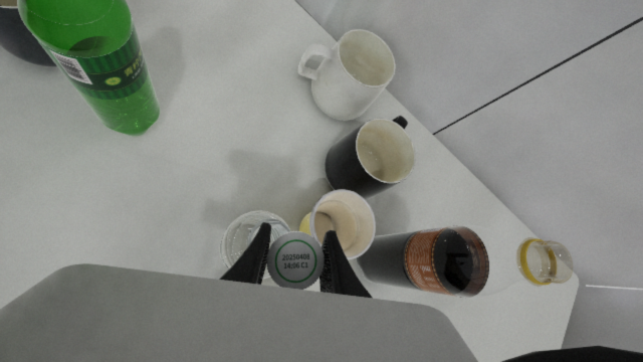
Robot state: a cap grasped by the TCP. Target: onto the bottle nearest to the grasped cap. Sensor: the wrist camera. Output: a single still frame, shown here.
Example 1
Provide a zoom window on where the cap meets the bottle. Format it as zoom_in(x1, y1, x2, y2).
zoom_in(210, 220, 330, 340)
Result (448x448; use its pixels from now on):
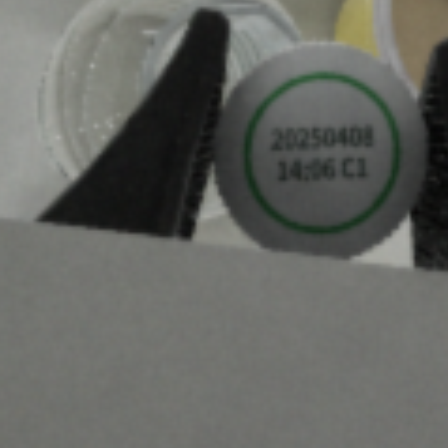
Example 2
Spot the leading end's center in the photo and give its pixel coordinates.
[317, 144]
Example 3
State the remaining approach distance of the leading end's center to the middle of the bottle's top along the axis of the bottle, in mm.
Hard to tell from nearly end-on: probably 12 to 34 mm. A side view would help.
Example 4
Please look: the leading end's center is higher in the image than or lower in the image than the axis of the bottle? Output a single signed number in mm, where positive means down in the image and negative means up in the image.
12
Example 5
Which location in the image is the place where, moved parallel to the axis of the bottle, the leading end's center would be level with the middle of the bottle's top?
[273, 143]
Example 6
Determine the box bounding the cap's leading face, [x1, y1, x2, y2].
[214, 41, 418, 250]
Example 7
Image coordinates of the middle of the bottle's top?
[243, 74]
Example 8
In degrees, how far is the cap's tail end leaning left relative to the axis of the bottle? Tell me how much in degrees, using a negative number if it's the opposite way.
12
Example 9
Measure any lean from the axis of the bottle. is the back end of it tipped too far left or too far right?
left
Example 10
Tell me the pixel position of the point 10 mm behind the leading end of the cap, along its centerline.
[321, 149]
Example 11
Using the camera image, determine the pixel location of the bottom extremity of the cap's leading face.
[315, 250]
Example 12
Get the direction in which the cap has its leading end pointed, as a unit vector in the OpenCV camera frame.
[-0.13, 0.17, 0.98]
